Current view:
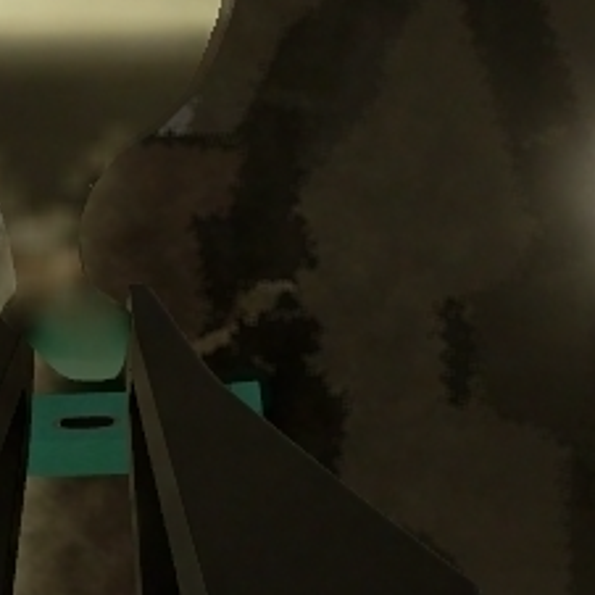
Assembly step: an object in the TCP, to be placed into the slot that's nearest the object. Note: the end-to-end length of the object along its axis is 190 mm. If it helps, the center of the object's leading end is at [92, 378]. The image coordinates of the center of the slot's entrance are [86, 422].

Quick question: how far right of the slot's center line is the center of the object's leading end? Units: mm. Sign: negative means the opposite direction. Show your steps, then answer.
Leading end at [92, 378], slot at [86, 422]
Gap along the axis ≈ 32.2 mm
Pushed straight in, it lands at [103, 421]
Its miss has a component of 17.2 px right
Scale that way ≈ 3.58 px/mm
Offset = 17.2 / 3.58 = 4.8 mm
=> 4.8
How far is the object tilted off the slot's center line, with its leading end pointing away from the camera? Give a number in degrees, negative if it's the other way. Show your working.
If it were straight, the object would be seen about 24° from end-on
It's seen about 7° from end-on
Its rear end leans 24 - 7 = 17° towards the camera, so its leading end points away from the camera
=> 17
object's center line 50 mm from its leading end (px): [80, 344]
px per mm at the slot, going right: 3.6
